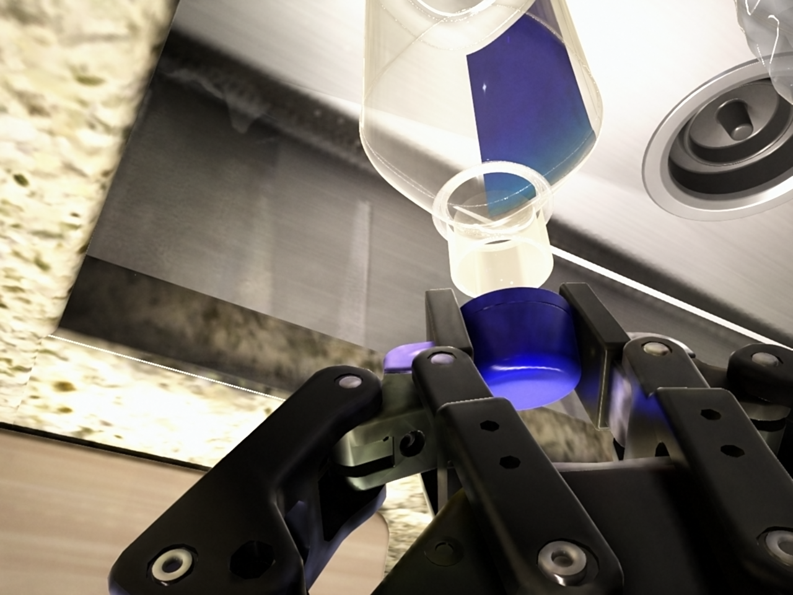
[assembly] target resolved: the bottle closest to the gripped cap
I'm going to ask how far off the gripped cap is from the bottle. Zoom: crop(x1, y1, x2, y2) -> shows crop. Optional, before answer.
crop(380, 210, 610, 440)
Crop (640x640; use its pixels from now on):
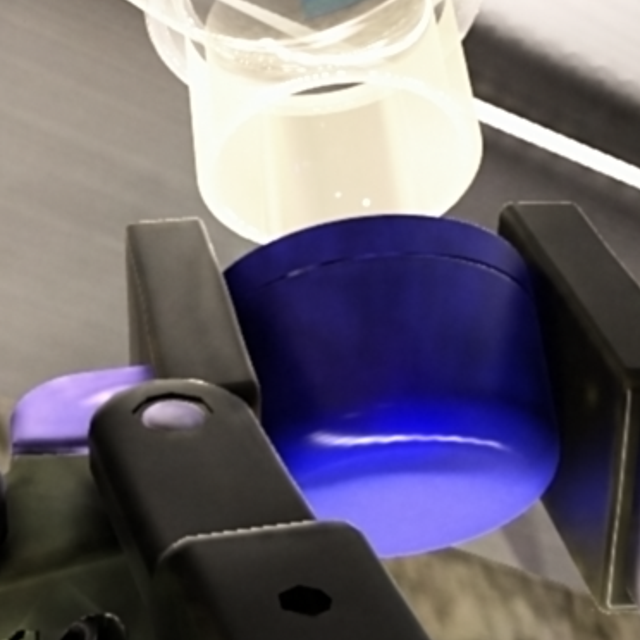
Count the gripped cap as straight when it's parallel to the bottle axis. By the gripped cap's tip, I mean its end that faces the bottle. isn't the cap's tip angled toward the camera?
yes
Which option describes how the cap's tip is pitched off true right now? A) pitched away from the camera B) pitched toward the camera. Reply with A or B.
B
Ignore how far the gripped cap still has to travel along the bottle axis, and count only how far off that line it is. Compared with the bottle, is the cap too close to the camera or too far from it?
Too far
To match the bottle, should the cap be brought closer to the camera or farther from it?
Closer
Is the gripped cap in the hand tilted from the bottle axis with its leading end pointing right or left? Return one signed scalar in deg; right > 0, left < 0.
-1
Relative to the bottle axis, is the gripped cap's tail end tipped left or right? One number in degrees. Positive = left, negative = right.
-1
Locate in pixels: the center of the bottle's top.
[338, 165]
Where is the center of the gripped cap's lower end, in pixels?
[361, 302]
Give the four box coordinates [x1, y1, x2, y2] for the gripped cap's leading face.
[197, 211, 527, 381]
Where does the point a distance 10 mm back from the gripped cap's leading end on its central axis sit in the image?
[377, 400]
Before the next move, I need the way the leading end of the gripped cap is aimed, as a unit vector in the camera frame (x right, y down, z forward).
[-0.05, -0.84, 0.54]
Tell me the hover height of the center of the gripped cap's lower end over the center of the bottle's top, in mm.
7.9
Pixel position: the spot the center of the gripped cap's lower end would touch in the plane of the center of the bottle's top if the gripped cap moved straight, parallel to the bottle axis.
[350, 234]
